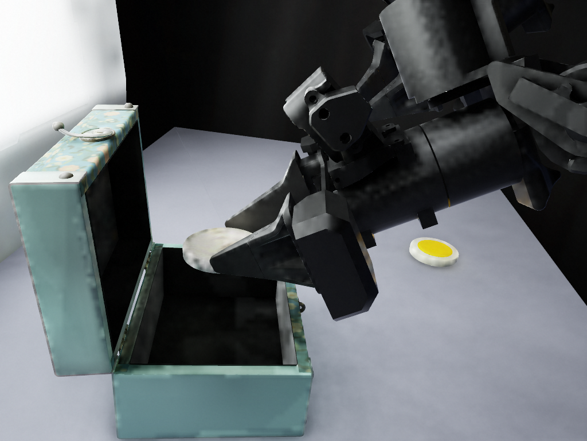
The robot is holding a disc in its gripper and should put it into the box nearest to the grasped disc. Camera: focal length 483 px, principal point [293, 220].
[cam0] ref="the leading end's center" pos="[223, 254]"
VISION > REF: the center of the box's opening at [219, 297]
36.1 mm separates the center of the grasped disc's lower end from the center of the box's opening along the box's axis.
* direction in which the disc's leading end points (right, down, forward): [-0.06, 0.91, 0.40]
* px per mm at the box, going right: 1.3
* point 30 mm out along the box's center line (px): [221, 262]
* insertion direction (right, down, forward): [-0.10, 0.89, 0.44]
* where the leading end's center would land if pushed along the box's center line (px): [221, 295]

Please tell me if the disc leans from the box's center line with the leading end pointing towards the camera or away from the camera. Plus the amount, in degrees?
3° towards

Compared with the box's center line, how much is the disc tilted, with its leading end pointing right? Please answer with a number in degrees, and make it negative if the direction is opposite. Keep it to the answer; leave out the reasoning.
2

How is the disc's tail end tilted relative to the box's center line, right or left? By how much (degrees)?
2° left

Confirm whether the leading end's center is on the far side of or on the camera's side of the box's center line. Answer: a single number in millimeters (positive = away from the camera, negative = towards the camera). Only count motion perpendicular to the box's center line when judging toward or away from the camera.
1
